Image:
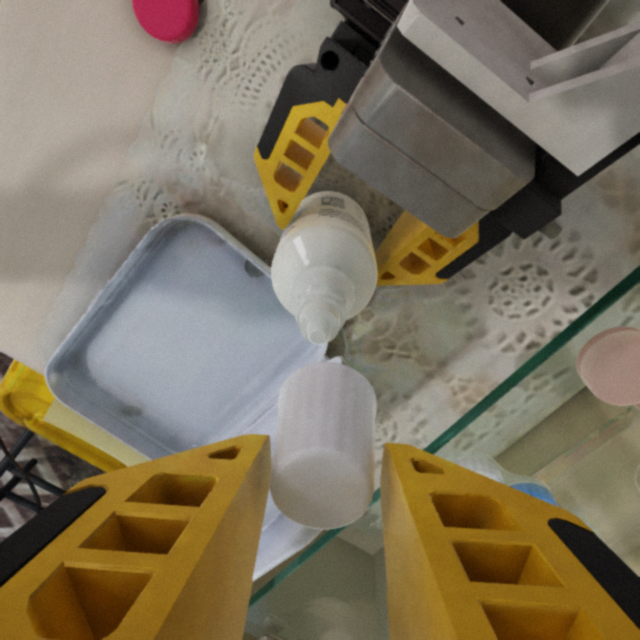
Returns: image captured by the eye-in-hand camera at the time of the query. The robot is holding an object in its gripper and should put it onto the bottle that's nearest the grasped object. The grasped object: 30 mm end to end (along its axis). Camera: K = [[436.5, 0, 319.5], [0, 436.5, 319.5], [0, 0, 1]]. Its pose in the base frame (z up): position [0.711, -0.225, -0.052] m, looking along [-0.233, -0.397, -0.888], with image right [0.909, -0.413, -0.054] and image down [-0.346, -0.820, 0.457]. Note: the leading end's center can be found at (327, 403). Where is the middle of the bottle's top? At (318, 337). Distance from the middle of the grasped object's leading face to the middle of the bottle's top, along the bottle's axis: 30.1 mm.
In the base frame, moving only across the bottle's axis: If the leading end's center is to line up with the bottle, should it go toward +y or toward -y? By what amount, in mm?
+y, 4 mm

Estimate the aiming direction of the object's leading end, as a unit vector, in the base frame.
[-0.03, -0.07, -1.00]

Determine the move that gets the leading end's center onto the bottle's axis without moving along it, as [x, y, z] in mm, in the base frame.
[-2.6, 3.8, 0.0]

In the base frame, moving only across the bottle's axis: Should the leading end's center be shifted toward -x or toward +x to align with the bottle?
-x

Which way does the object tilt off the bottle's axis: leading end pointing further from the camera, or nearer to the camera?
further

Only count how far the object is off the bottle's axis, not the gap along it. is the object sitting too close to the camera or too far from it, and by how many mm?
too far from the camera, 2 mm

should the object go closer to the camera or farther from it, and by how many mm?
closer to the camera, 2 mm
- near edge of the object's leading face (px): (331, 360)
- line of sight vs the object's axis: 34°
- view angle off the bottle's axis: 30°
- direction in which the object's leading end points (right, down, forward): [0.06, -0.39, 0.92]
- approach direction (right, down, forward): [0.05, -0.46, 0.89]
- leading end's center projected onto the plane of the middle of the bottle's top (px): (331, 343)
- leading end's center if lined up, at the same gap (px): (311, 395)
